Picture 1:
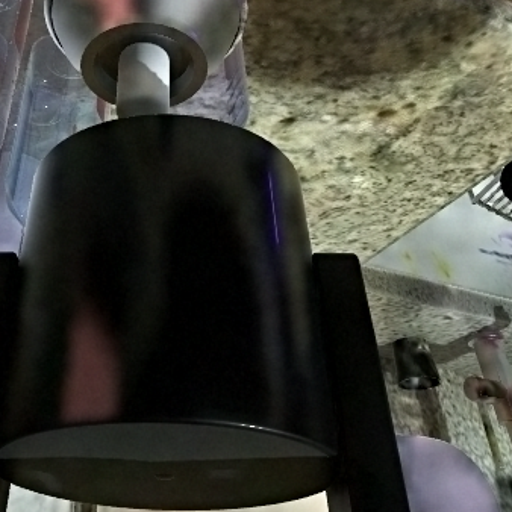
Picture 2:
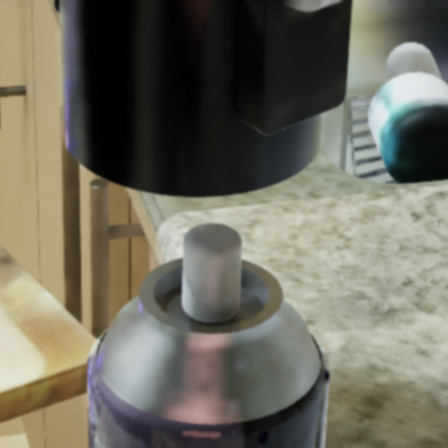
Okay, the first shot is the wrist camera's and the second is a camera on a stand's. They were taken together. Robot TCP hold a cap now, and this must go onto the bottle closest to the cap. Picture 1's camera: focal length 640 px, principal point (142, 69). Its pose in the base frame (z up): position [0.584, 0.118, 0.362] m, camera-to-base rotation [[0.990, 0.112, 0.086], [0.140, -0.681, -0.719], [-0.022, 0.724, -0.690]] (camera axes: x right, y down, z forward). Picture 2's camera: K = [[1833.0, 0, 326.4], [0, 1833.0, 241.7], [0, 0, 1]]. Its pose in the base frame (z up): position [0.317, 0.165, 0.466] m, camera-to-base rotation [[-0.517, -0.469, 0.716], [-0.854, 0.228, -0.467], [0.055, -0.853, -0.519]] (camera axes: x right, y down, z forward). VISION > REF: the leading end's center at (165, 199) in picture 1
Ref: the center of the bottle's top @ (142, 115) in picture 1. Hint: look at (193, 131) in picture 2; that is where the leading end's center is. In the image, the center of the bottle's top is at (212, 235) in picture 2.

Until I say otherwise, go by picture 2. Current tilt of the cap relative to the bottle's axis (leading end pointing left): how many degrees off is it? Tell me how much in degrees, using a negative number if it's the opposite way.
-0.1
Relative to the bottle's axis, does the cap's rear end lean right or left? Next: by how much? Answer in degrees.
0.1° left
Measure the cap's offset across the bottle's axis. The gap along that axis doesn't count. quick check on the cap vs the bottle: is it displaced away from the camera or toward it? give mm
away from the camera, 3.0 mm
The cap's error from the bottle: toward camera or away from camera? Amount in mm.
Away from camera, 3.0 mm.
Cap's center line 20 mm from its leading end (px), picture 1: (165, 298)
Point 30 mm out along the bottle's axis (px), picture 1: (139, 239)
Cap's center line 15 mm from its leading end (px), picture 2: (194, 63)
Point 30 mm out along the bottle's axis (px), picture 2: (216, 104)
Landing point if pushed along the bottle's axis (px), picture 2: (191, 227)
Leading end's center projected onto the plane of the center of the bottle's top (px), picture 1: (165, 111)
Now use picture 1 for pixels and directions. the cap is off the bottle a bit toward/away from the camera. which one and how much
toward, 1.6 mm
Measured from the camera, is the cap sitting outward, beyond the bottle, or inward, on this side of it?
Inward
